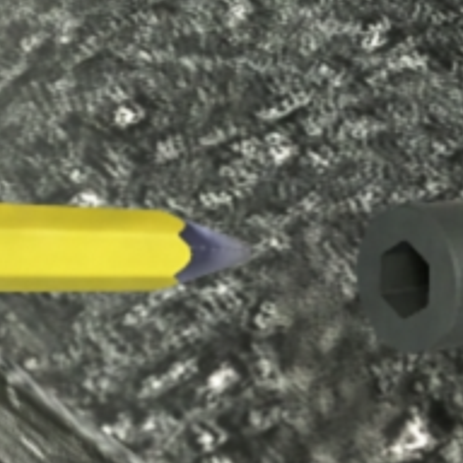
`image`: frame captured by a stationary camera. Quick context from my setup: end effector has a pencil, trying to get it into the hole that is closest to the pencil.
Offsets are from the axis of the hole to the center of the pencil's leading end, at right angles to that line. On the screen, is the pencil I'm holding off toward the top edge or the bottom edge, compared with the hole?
top
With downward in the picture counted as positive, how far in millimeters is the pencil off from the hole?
-4.9 mm
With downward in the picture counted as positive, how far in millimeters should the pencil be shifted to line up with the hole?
+4.9 mm
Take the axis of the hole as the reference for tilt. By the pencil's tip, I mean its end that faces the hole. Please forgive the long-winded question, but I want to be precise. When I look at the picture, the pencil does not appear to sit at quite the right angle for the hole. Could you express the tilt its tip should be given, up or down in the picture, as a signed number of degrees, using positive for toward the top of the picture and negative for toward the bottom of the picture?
+5°
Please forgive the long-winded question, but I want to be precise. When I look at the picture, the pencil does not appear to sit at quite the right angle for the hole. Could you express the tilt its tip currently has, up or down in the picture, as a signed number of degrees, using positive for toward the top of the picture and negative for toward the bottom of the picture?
-5°
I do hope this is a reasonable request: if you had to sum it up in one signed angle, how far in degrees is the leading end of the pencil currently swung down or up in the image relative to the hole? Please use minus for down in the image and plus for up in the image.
-5°
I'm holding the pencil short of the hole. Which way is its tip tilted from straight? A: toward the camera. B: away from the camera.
B
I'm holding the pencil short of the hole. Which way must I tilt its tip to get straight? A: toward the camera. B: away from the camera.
A
